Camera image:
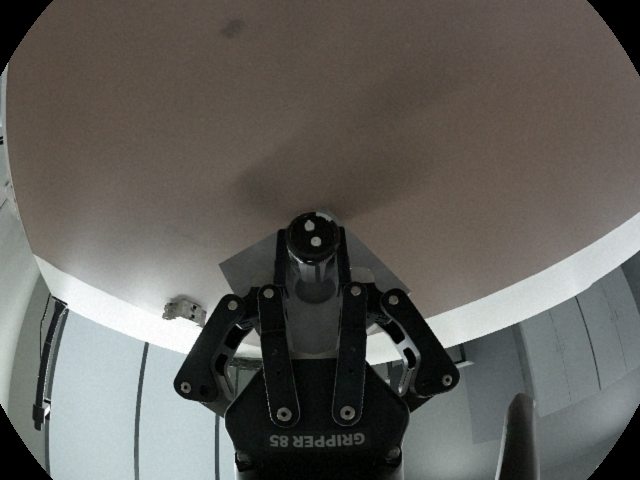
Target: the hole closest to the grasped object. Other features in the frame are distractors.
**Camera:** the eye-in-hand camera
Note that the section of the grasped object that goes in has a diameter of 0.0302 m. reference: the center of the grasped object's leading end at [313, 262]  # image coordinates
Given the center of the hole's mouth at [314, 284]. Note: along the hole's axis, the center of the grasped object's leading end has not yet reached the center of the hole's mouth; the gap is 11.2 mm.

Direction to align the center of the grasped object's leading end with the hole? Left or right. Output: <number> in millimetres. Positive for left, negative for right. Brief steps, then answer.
Leading end at [313, 262], hole at [314, 284]
Gap along the axis ≈ 11.2 mm
Pushed straight in, it lands at [314, 270]
Its miss has a component of 0.2 px left
Scale that way ≈ 1.38 px/mm
Offset = 0.2 / 1.38 = 0.1 mm
So: -0.1
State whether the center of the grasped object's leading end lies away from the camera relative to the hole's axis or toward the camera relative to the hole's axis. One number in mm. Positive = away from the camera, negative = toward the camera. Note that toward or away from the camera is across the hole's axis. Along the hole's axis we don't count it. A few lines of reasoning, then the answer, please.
Leading end at [313, 262], hole at [314, 284]
Gap along the axis ≈ 11.2 mm
Pushed straight in, it lands at [314, 270]
Its miss has a component of 13.3 px away from the camera
Scale that way ≈ 1.21 px/mm
Offset = 13.3 / 1.21 = 11.0 mm
So: 11.0
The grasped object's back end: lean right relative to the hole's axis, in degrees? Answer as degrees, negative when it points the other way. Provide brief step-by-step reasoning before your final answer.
Leading end at [313, 262]
30 mm back along its center line: [313, 244]
If it were straight, that would be at [312, 236]
The difference has a component of 0.2 px right
At about 1.68 px/mm, that's 0.2 / 1.68 = 0.1 mm
Its back end leans asin(0.1 / 30) = 0° that way
So: 0
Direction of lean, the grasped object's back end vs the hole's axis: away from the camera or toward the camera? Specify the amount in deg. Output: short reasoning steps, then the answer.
If it were straight, the grasped object would be seen about 32° from end-on
It's seen about 21° from end-on
Its back end leans 32 - 21 = 11° toward the camera, so its leading end points away from the camera
So: toward, 11°
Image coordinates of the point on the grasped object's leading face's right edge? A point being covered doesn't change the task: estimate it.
[335, 261]
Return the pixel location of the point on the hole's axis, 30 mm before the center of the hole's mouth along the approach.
[314, 262]
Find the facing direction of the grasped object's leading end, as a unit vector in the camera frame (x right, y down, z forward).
[-0.01, 0.44, 0.90]
